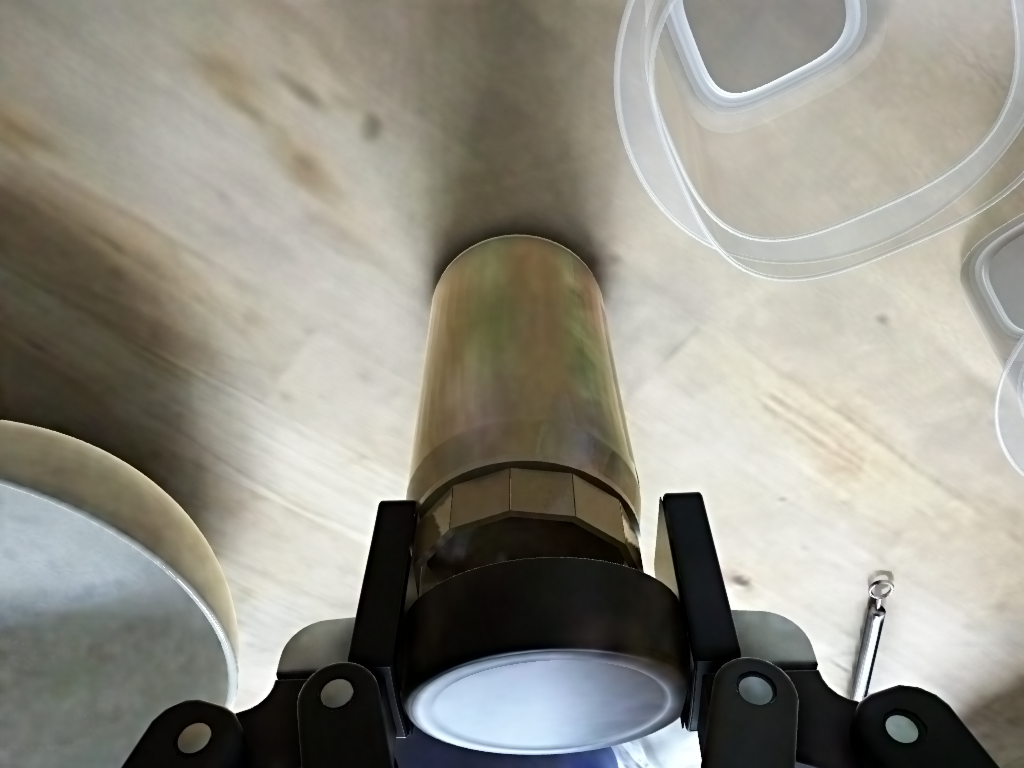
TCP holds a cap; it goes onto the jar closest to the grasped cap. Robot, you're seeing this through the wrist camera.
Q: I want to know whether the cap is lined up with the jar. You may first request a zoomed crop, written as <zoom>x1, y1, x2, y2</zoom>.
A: <zoom>320, 228, 860, 768</zoom>
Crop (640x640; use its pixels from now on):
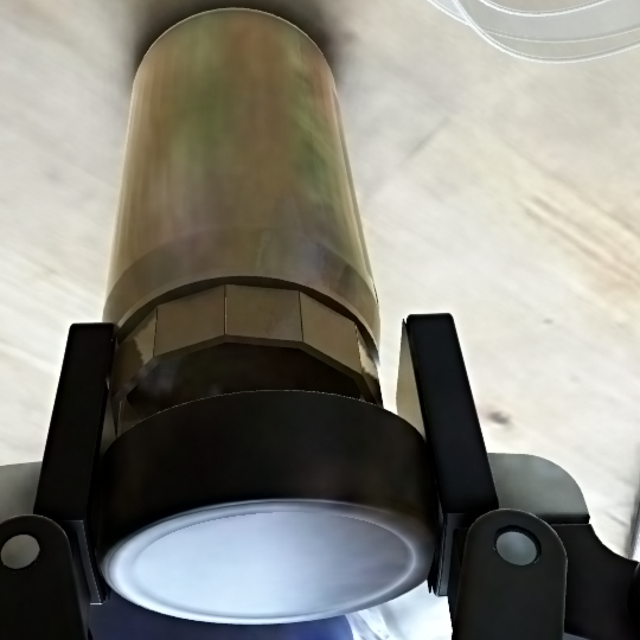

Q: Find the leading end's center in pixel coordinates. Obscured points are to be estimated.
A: [264, 469]

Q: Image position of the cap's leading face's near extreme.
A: [265, 381]

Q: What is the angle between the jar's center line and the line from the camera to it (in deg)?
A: 50

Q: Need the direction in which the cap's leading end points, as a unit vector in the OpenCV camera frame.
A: [-0.03, -0.73, 0.68]

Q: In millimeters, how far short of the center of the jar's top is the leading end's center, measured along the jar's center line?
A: 5.9 mm

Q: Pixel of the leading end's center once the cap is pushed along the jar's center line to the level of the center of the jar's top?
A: [263, 437]

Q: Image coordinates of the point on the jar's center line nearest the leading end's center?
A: [243, 469]

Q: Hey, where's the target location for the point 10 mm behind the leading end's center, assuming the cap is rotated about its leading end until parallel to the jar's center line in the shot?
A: [266, 527]

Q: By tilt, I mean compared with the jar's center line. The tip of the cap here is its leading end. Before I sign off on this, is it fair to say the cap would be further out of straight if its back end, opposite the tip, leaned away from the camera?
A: Yes

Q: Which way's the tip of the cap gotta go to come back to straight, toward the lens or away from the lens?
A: Away

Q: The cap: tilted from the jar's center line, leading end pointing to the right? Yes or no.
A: No

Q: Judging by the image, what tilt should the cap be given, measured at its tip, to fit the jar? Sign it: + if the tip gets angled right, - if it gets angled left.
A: 2°
